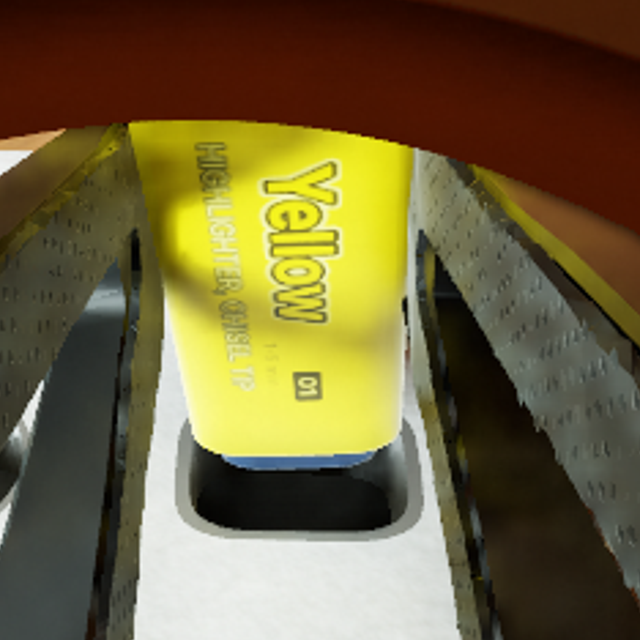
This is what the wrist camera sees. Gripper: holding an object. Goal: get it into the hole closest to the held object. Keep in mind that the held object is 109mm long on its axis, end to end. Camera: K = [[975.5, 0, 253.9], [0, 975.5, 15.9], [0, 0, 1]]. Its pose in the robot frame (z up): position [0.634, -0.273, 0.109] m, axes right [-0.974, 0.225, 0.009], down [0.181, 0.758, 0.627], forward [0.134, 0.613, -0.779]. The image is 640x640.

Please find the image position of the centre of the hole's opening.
[298, 467]
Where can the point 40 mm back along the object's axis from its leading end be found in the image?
[281, 216]
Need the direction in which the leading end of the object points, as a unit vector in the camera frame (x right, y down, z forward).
[0.07, 0.78, 0.62]
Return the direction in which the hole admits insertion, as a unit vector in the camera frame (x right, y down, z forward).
[-0.01, 0.78, 0.63]
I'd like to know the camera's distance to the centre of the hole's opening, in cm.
12.8 cm
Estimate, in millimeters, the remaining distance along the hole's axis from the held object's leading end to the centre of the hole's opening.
1.7 mm
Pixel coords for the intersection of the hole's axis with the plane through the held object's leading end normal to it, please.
[298, 460]
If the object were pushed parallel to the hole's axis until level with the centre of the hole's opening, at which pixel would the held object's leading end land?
[298, 441]
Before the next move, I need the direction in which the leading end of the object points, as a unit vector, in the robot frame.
[0.16, 0.99, 0.01]
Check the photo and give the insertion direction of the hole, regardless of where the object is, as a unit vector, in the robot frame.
[0.23, 0.97, 0.00]
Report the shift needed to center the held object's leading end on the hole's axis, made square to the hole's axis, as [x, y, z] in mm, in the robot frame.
[0.1, 0.0, 3.1]
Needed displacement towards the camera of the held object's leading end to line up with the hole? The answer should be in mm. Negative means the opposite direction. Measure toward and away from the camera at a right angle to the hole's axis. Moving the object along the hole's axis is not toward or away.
3.1
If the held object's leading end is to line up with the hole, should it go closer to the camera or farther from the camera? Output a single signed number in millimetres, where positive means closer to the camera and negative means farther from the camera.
3.1
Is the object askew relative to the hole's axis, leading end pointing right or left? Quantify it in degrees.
right, 4°
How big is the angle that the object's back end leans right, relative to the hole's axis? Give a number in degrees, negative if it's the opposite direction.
-4
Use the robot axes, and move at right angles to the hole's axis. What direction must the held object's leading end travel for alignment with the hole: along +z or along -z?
+z
